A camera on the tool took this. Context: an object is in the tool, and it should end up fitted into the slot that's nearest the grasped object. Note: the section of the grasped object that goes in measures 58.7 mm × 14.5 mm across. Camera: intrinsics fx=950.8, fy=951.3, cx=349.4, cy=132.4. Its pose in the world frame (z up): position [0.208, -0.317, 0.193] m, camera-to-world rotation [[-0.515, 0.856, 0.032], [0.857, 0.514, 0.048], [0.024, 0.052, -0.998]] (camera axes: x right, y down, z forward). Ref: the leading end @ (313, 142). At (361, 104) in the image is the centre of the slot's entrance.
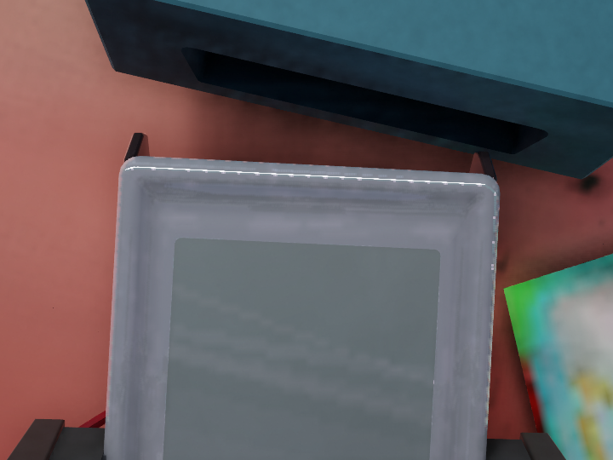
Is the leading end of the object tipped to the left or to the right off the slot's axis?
left
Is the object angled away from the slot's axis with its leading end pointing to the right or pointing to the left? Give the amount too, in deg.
left, 10°
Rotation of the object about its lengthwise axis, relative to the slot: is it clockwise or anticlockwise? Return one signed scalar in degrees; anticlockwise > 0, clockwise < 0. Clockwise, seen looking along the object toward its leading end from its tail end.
-1
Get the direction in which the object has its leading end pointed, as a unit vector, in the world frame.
[-0.88, -0.47, -0.05]
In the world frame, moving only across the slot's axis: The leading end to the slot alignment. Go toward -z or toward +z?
-z
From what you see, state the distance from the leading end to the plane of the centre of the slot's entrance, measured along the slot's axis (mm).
8.6 mm
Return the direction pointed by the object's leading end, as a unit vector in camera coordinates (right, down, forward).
[0.05, -1.00, 0.00]
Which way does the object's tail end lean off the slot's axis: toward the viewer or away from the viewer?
away
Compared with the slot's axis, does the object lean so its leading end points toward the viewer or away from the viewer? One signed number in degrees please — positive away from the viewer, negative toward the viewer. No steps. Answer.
-17
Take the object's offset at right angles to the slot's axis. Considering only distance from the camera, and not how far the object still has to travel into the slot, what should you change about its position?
Move it farther from the camera
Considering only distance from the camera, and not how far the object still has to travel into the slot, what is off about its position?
It is too close to the camera
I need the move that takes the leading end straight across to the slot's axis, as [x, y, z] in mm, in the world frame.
[-1.4, 6.1, -1.4]
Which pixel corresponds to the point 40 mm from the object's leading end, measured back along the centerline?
(299, 393)
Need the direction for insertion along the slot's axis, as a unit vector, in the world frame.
[-0.89, -0.29, -0.34]
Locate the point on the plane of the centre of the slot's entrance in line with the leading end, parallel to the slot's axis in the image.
(325, 92)
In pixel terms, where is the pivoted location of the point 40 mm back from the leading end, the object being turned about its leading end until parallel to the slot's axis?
(253, 397)
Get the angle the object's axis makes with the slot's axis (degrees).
20°
